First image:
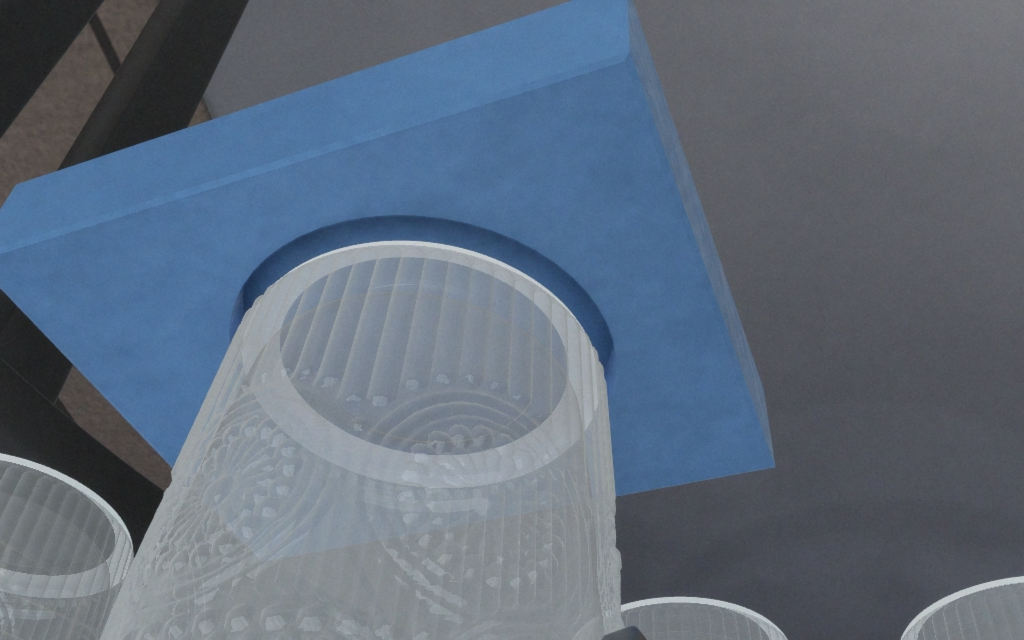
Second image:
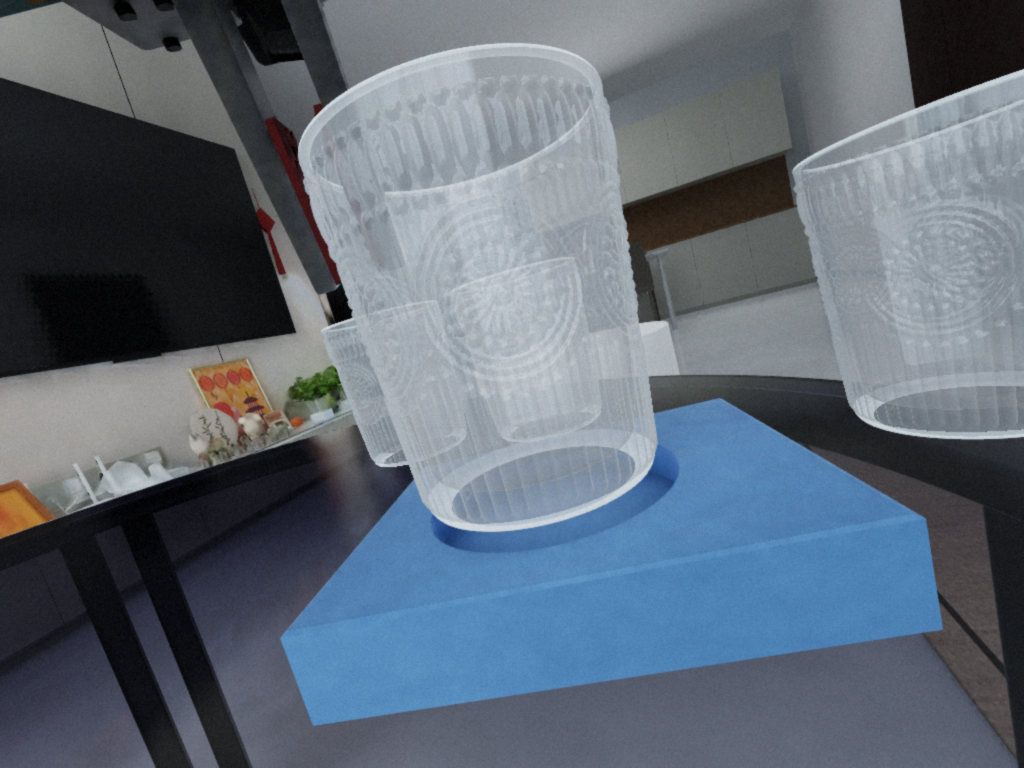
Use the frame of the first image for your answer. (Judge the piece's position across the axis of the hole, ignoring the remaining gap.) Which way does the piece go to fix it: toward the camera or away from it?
Away from the camera, 3.4 mm.
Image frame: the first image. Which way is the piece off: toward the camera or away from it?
Toward the camera, 3.4 mm.
